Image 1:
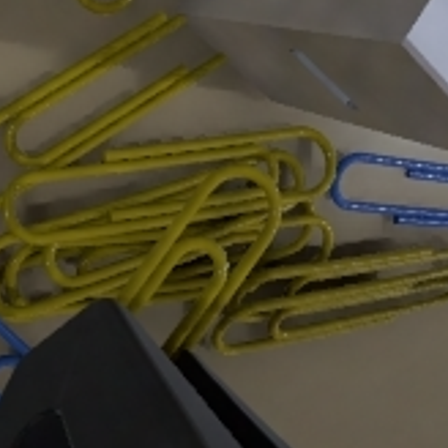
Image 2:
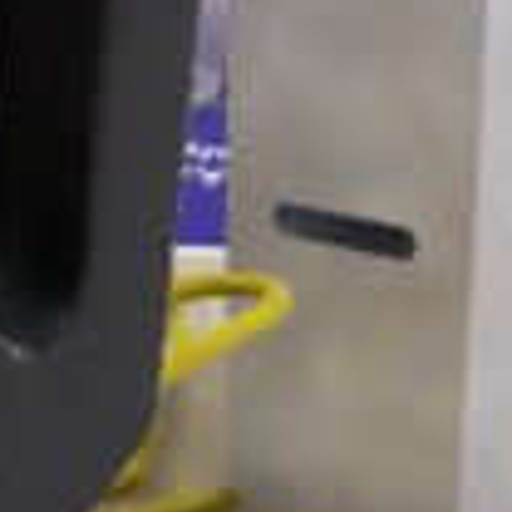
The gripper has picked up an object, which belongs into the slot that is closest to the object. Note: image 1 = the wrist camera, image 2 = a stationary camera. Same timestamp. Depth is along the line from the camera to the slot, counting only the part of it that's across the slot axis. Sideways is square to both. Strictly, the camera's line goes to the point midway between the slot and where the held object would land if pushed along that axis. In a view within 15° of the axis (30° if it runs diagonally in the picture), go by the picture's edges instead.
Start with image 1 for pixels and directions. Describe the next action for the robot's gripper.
Twist the object 8 degrees clockwise, as seen from its tail end. Then push it straight in.
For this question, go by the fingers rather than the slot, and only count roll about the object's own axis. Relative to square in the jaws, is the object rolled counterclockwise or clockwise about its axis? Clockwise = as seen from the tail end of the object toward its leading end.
Counterclockwise
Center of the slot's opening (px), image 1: (325, 80)
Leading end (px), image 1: (265, 172)
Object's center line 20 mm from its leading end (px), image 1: (158, 319)
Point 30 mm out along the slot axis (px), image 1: (169, 298)
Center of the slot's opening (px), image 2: (343, 231)
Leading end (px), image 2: (252, 282)
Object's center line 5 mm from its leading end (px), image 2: (210, 304)
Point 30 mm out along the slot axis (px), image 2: (90, 371)
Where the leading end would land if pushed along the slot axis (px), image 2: (347, 230)
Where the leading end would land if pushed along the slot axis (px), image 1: (328, 82)
